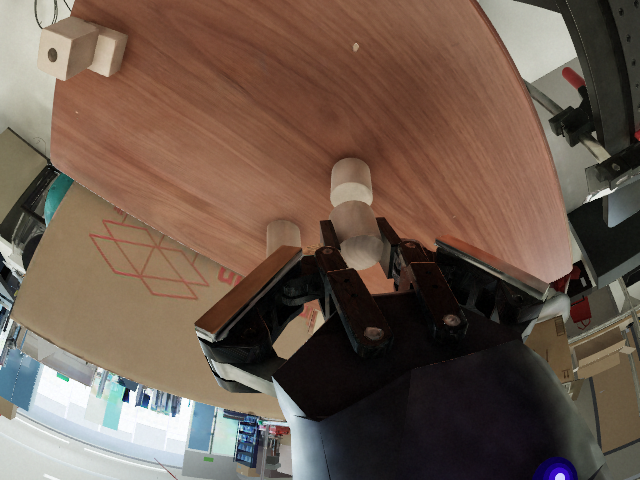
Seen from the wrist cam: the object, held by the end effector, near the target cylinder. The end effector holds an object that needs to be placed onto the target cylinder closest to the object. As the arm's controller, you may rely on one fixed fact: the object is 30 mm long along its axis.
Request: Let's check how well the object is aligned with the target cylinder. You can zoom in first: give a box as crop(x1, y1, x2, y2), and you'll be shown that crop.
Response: crop(260, 180, 410, 330)
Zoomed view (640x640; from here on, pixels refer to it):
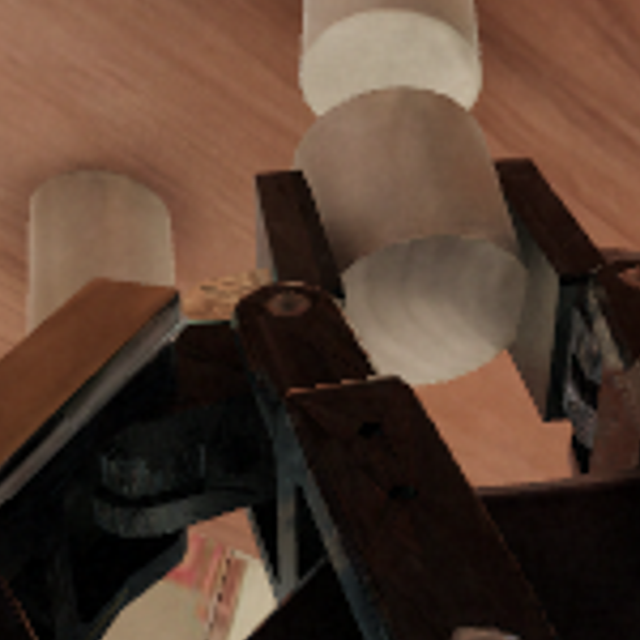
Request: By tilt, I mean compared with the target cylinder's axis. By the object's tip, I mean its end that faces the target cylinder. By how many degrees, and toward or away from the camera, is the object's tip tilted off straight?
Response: 6 degrees, away from the camera.
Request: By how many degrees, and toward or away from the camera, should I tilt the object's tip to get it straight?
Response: 6 degrees, toward the camera.
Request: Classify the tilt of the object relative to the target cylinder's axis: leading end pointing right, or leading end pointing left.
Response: left
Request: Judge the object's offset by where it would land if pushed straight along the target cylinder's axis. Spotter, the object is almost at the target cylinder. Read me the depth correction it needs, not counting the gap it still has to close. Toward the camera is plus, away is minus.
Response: -1.9 mm
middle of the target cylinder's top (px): (391, 81)
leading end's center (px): (389, 164)
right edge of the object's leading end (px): (485, 152)
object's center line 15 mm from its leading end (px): (408, 234)
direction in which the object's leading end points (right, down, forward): [-0.09, -0.70, 0.71]
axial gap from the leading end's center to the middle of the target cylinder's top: 19.9 mm
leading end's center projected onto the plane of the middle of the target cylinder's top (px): (387, 72)
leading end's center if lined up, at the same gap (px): (393, 173)
